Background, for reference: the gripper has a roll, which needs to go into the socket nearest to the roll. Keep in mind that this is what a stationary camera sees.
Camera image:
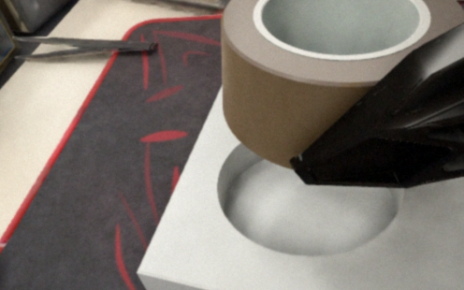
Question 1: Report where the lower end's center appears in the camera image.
(320, 104)

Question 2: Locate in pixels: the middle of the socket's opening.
(304, 179)

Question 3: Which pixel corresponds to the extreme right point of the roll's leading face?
(427, 108)

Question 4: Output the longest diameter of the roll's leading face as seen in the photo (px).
205

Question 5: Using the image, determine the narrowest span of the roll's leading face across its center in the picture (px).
126

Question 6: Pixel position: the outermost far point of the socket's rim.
(305, 119)

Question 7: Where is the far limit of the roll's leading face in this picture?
(319, 49)

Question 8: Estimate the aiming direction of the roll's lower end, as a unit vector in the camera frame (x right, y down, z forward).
[0.12, 0.65, 0.75]

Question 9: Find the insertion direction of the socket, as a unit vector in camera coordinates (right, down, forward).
[0.24, 0.64, 0.73]

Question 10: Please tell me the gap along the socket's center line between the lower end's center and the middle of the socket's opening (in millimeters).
29.9

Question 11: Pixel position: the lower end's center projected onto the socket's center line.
(303, 104)

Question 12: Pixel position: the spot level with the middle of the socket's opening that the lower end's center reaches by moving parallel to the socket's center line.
(318, 180)

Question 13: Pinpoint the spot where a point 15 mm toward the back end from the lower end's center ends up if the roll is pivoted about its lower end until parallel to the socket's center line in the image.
(321, 53)

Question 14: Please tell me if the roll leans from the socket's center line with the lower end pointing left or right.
left

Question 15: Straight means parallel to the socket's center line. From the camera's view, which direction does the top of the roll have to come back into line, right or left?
Left
